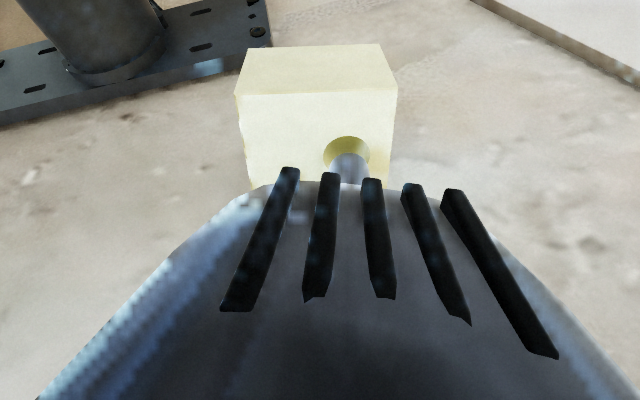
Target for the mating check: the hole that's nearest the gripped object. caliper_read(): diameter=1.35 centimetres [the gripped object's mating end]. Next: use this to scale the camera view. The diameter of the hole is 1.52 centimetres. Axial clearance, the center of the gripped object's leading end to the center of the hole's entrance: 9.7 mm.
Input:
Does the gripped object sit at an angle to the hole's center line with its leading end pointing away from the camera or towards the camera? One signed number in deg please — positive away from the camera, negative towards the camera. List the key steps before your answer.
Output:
Leading end at [348, 170]
50 mm back along its center line: [345, 276]
If it were straight, that would be at [371, 319]
The difference has a component of 38.4 px towards the camera
At about 3.08 px/mm, that's 38.4 / 3.08 = 12.5 mm
Its back end leans asin(12.5 / 50) = 14° that way, so its leading end points away from the camera
So: 14
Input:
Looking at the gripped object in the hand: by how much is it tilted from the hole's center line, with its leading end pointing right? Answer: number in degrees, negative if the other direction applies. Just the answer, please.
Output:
4
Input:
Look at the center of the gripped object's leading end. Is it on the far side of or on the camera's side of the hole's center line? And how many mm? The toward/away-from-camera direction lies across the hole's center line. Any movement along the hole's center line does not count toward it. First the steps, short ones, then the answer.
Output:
Leading end at [348, 170], hole at [346, 156]
Gap along the axis ≈ 9.7 mm
Pushed straight in, it lands at [346, 152]
Its miss has a component of 4.2 px towards the camera
Scale that way ≈ 2.61 px/mm
Offset = 4.2 / 2.61 = 1.6 mm
So: 1.6 mm to the camera's side
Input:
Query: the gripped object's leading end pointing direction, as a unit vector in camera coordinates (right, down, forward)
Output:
[0.08, -0.45, 0.89]
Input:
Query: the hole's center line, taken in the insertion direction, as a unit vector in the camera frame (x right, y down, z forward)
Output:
[-0.03, -0.65, 0.76]
